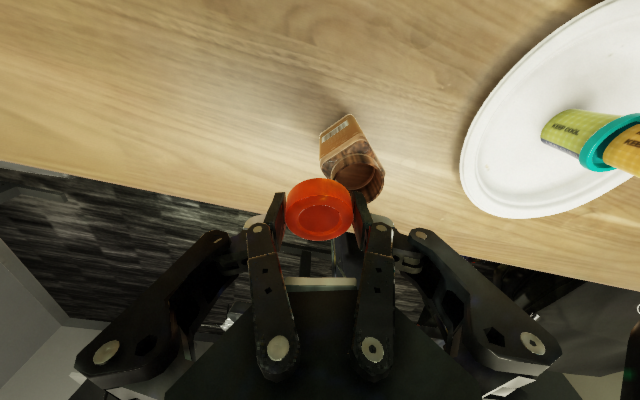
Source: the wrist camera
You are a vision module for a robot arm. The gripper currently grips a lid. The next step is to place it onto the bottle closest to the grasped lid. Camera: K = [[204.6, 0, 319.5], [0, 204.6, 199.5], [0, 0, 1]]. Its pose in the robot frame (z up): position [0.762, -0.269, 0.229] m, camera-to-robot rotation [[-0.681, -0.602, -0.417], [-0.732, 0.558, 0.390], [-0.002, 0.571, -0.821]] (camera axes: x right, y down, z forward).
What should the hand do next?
Swing the lid's back end 8 degrees to the near side, pivoting on its leading end. Shift the lid 28.6 mm right and 3.8 mm to the near side. Then push it straight on.
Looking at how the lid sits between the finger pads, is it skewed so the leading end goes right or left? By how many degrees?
0 degrees
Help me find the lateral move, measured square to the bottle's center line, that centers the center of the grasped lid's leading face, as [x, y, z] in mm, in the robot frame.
[-12.7, -25.9, 0.0]
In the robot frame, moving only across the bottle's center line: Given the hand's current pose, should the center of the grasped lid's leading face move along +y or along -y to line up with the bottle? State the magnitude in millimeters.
25.9 mm -y
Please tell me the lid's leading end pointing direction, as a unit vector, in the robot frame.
[0.12, -0.07, -0.99]
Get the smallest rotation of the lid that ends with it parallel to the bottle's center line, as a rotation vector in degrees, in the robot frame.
[4, 7, 0]
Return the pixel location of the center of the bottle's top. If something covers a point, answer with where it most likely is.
(357, 185)
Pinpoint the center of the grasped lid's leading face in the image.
(318, 203)
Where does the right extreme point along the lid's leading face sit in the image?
(350, 199)
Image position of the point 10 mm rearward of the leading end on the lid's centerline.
(319, 214)
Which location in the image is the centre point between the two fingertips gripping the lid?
(318, 201)
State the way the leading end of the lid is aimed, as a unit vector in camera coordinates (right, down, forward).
[-0.03, -0.68, 0.73]
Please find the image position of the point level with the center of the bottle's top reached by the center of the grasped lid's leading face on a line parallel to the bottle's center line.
(318, 195)
